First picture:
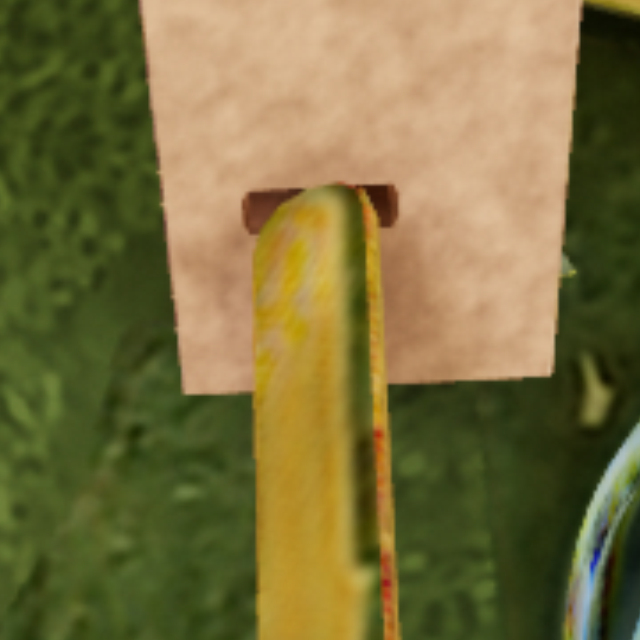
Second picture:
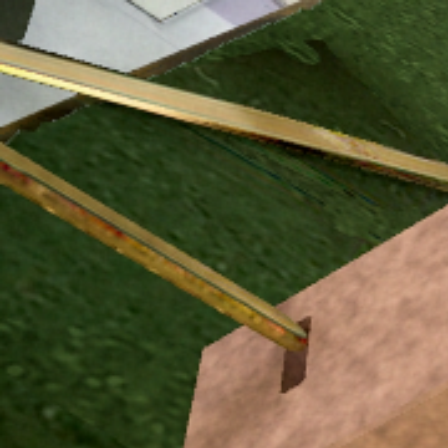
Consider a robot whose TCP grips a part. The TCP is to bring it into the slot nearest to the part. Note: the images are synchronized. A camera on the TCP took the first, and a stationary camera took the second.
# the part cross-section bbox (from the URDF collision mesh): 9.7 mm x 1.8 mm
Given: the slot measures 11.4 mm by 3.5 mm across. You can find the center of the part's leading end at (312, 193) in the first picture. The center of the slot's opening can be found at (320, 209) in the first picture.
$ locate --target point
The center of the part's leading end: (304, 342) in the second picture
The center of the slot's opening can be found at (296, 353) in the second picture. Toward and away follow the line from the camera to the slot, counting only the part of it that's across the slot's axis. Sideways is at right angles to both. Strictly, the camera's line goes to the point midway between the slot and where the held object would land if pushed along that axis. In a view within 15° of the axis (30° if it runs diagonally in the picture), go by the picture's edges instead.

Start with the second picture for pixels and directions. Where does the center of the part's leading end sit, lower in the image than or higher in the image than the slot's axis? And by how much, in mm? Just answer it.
Higher, 2 mm
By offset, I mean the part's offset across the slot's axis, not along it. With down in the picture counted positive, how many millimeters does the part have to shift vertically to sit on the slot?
2 mm
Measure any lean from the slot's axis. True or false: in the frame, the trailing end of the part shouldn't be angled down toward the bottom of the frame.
True
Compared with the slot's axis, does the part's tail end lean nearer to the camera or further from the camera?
Further
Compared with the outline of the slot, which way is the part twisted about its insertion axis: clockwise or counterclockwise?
It's twisted counterclockwise.
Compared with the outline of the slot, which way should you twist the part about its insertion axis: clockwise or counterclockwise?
Twist it clockwise.
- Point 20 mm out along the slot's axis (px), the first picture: (332, 382)
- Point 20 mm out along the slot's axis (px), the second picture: (163, 237)
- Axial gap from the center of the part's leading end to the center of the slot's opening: 0 mm
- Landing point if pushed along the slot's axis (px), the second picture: (307, 344)
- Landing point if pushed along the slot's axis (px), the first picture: (312, 190)
